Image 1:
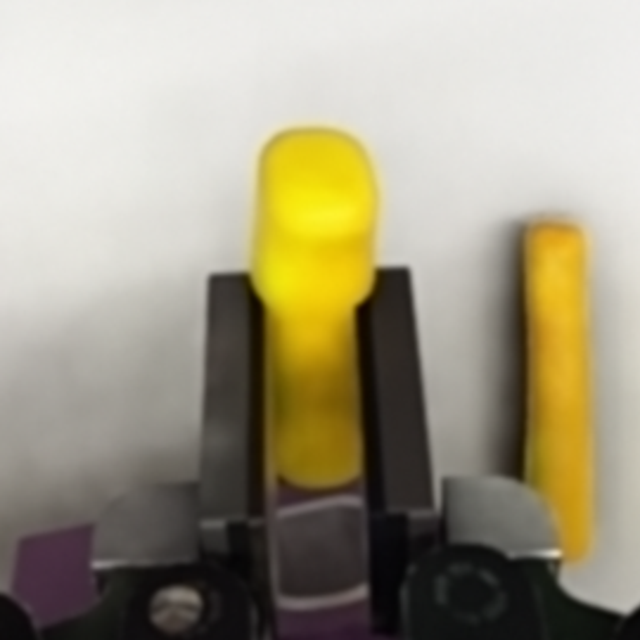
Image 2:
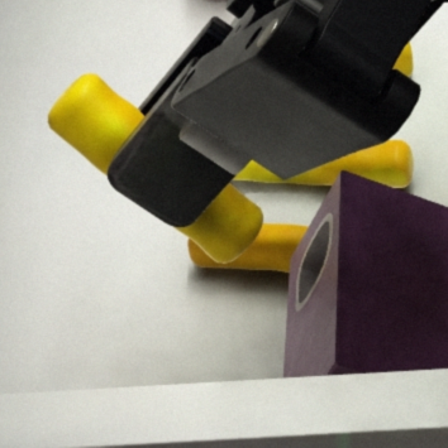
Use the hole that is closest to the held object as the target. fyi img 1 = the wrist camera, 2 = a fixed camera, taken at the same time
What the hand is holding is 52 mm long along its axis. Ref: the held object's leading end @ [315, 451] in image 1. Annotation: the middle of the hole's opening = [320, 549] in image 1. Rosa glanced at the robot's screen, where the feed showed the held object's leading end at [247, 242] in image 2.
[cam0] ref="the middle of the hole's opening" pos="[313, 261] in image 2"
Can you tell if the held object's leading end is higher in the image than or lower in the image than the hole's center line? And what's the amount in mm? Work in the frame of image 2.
Lower, 0.6 mm

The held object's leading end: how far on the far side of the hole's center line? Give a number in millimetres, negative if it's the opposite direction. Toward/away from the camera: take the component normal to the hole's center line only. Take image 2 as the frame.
3.9

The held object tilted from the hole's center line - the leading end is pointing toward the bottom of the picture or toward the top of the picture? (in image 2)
Down

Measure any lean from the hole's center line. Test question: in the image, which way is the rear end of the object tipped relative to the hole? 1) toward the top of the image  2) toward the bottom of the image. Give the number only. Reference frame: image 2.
1

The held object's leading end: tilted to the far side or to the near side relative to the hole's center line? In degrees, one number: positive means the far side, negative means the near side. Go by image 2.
2.6

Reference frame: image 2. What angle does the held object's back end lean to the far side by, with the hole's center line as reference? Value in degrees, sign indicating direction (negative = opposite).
-2.6
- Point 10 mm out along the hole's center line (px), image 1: [304, 495]
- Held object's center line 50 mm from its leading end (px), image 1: [317, 177]
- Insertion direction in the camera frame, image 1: [0.22, 0.79, 0.57]
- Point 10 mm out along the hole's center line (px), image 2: [271, 247]
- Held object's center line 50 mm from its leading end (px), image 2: [72, 100]
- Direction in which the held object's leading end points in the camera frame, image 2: [0.74, 0.62, 0.27]
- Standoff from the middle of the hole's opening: 14.7 mm
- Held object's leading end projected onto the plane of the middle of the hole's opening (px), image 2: [308, 263]
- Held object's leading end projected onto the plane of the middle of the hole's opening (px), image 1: [337, 531]

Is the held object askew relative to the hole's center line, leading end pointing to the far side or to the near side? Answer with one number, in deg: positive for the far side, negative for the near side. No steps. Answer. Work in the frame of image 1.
17.9

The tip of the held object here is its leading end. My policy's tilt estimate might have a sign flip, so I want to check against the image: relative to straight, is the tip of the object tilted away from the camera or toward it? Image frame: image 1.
The tip is tilted away from the camera.
